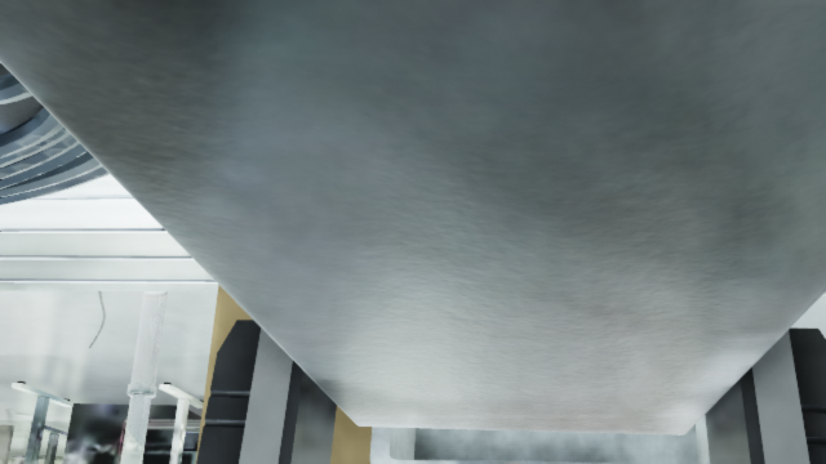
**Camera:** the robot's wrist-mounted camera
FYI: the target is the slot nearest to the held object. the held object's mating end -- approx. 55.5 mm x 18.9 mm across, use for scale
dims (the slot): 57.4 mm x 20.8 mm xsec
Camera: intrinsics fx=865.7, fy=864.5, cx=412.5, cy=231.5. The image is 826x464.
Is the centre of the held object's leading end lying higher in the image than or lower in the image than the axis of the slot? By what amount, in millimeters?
2.0 mm higher
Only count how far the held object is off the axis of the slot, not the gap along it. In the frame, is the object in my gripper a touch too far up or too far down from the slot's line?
up
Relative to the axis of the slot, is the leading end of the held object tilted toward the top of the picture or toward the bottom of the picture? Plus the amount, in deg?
1° down
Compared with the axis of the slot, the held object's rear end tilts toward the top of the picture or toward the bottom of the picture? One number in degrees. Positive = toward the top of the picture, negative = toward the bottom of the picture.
1
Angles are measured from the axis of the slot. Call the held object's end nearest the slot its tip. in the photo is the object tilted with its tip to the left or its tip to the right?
left
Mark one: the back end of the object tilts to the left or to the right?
right
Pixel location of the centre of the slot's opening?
(542, 404)
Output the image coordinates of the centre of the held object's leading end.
(517, 375)
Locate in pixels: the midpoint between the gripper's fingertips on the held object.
(515, 325)
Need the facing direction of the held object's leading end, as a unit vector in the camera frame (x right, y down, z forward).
[0.15, 0.39, 0.91]
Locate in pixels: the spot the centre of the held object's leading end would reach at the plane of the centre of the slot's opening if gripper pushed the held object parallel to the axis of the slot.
(526, 393)
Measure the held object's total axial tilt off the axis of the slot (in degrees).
4
